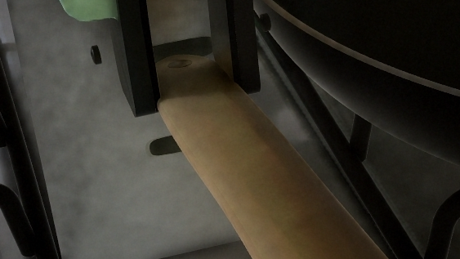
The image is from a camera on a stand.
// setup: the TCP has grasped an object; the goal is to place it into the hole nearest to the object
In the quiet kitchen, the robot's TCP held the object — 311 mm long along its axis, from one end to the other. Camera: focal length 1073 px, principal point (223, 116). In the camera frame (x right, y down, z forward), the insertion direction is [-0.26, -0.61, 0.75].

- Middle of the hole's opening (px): (176, 51)
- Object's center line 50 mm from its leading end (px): (218, 121)
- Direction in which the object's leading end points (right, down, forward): [-0.24, -0.29, 0.93]
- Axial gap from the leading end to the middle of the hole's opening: 8.5 mm
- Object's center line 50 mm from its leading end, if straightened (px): (222, 190)
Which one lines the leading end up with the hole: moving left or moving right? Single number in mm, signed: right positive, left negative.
+1.8
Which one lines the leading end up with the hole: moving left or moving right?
Right
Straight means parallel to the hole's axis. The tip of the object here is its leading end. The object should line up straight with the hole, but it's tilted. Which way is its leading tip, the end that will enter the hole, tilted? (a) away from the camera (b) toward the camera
a
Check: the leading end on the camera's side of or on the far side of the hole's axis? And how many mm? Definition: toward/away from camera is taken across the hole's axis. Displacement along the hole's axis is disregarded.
Camera's side, 2.6 mm
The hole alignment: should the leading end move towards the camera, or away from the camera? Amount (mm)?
Away, 2.6 mm
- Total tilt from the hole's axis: 21 degrees
